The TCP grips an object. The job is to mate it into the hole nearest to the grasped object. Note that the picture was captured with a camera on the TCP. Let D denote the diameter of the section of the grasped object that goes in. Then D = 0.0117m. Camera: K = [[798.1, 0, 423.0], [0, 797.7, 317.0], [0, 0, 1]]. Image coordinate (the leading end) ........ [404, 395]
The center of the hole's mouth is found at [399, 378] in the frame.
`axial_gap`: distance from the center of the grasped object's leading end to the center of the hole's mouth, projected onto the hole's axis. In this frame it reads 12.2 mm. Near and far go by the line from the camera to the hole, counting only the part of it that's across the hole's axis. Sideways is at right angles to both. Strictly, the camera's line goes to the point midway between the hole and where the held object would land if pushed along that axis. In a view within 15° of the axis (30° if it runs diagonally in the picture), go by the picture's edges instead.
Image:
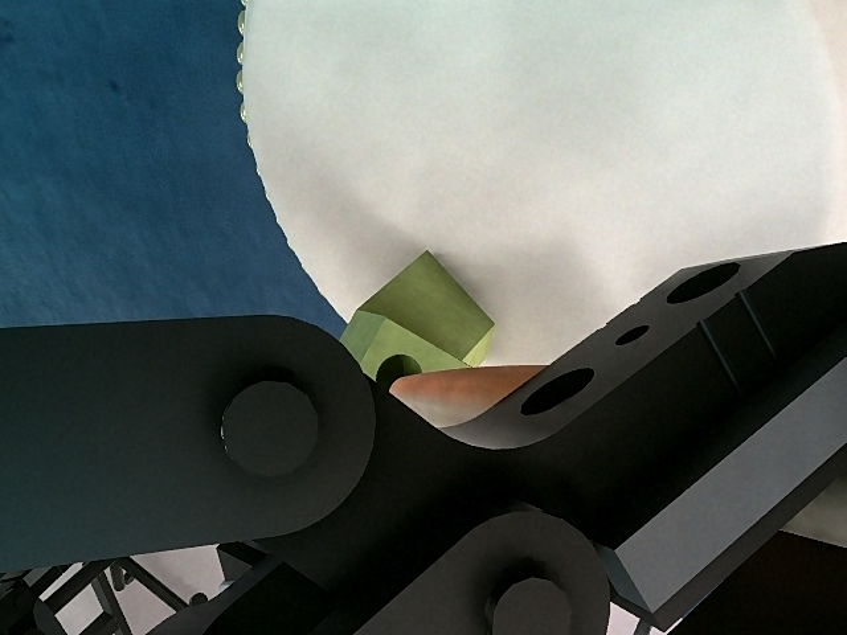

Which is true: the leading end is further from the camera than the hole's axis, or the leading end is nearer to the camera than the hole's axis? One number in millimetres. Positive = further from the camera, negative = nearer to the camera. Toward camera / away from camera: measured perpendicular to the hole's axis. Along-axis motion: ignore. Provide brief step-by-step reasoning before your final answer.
Leading end at [404, 395], hole at [399, 378]
Gap along the axis ≈ 12.2 mm
Pushed straight in, it lands at [391, 388]
Its miss has a component of 3.0 px nearer to the camera
Scale that way ≈ 3.72 px/mm
Offset = 3.0 / 3.72 = 0.8 mm
Answer: -0.8
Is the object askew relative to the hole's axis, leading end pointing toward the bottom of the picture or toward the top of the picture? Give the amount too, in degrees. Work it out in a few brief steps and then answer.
Leading end at [404, 395]
30 mm back along its center line: [449, 401]
If it were straight, that would be at [446, 418]
The difference has a component of 16.3 px toward the top of the picture
At about 4.89 px/mm, that's 16.3 / 4.89 = 3.3 mm
Its rear end leans asin(3.3 / 30) = 6° that way, so its leading end points toward the bottom of the picture
Answer: Down, 6 degrees
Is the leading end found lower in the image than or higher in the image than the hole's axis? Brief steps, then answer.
Leading end at [404, 395], hole at [399, 378]
Gap along the axis ≈ 12.2 mm
Pushed straight in, it lands at [391, 388]
Its miss has a component of 12.5 px toward the bottom of the picture
Scale that way ≈ 3.92 px/mm
Offset = 12.5 / 3.92 = 3.2 mm
Answer: Lower
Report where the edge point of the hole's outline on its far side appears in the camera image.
[420, 389]
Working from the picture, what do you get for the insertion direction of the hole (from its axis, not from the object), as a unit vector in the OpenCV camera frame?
[-0.31, -0.06, 0.95]
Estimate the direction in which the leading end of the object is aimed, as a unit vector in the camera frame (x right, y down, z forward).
[-0.33, 0.05, 0.94]
